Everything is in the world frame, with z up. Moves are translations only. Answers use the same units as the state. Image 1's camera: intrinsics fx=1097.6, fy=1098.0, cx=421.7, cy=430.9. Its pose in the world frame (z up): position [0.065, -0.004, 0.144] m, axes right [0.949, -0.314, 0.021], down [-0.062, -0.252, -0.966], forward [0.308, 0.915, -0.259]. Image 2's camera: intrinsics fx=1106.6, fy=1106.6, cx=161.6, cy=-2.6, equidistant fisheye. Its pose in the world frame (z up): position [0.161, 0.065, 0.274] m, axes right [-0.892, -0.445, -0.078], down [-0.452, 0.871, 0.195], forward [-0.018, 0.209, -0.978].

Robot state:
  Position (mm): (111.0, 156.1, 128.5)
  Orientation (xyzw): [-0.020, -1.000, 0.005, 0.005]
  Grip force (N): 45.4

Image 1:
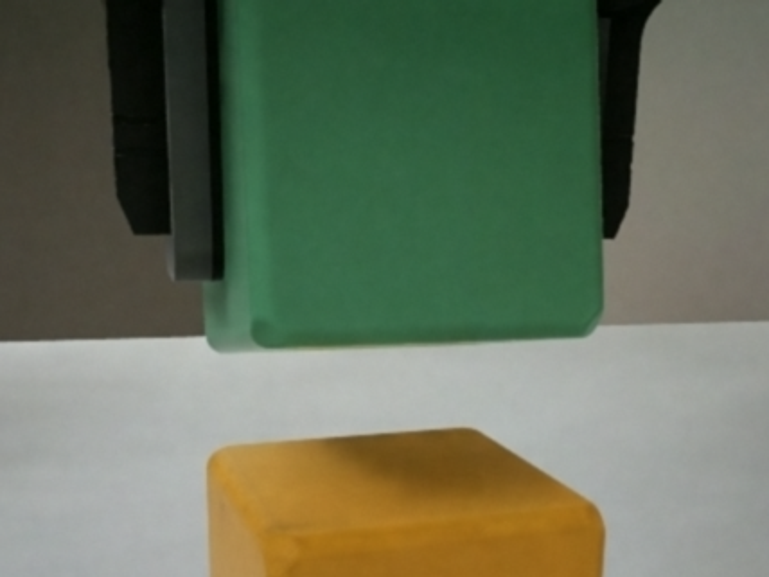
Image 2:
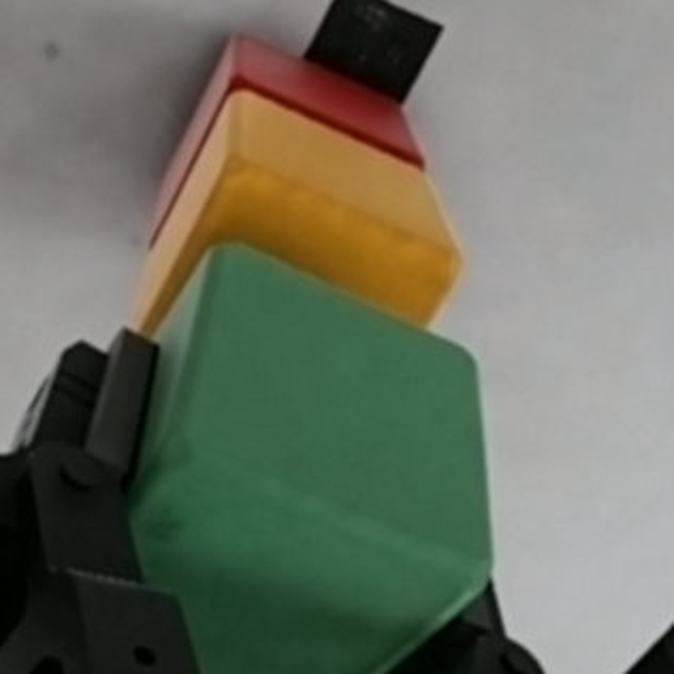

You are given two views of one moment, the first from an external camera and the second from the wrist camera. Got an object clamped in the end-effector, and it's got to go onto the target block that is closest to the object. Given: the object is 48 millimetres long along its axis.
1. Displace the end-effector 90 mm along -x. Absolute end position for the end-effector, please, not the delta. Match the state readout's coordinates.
(21.0, 156.1, 128.5)
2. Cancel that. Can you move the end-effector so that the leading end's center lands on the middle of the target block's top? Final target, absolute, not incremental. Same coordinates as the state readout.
(110.6, 152.5, 110.2)
